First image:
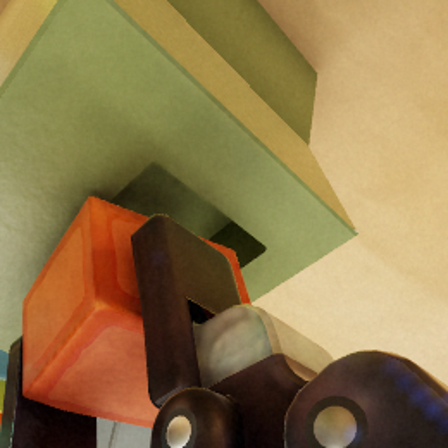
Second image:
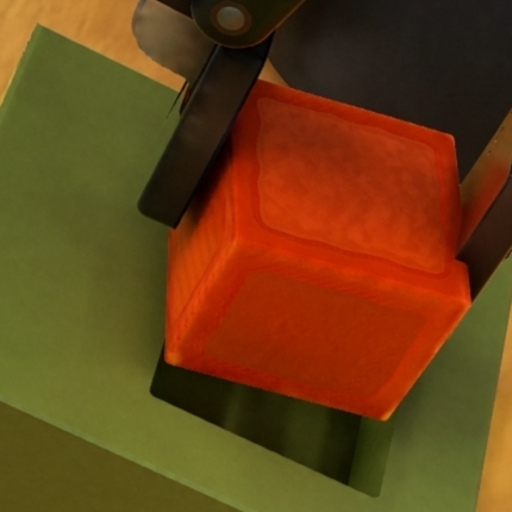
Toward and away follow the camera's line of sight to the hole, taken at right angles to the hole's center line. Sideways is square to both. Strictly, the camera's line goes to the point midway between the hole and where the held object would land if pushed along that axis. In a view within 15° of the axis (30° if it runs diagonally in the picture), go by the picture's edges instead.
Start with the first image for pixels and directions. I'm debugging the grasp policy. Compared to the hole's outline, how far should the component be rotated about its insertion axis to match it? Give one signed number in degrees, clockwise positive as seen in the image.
12°
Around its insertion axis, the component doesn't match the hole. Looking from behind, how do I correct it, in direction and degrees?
Clockwise by 12°
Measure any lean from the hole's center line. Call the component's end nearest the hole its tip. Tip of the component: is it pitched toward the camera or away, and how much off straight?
Toward, 3°
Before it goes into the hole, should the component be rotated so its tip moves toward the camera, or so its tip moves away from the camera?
It should be rotated so its tip moves away from the camera.
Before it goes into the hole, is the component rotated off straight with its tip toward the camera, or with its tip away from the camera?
It's rotated with its tip toward the camera.
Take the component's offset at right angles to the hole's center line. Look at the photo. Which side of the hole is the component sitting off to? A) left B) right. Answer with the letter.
A
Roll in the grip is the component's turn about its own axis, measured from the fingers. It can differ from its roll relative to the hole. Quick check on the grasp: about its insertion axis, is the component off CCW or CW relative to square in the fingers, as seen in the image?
CCW
